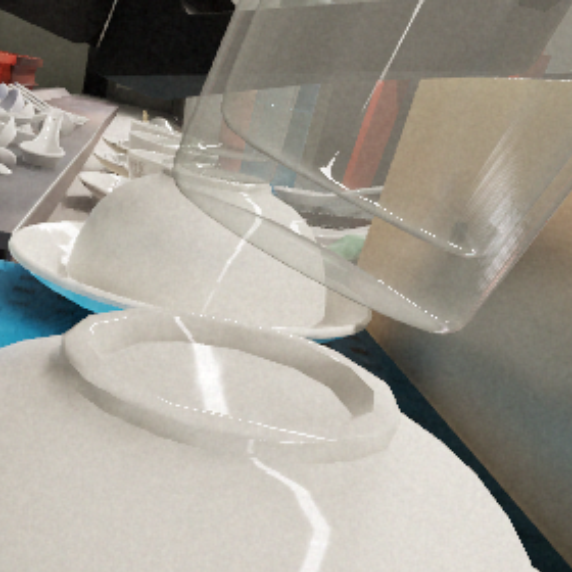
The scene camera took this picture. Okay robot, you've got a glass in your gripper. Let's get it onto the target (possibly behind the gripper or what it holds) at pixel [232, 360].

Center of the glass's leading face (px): (308, 258)
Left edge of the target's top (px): (68, 320)
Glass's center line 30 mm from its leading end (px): (447, 16)
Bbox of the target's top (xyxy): [62, 305, 401, 437]
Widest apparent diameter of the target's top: 348 px
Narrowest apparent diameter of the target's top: 108 px
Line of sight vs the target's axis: 72°
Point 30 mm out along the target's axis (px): (288, 128)
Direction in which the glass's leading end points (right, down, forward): [-0.45, 0.82, 0.35]

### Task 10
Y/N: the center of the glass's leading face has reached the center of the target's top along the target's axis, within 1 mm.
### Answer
No
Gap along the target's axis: 15.9 mm
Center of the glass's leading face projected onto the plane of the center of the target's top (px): (277, 375)

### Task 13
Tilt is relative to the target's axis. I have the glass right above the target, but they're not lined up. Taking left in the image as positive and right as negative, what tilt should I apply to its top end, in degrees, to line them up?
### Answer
15°

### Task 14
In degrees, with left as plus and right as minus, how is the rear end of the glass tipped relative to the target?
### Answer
-15°

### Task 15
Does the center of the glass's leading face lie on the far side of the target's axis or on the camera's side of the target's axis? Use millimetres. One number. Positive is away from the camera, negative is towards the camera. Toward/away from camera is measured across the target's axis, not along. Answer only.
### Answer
-1.7

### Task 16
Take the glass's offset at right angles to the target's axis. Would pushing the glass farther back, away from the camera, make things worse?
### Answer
No
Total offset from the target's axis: 6.5 mm
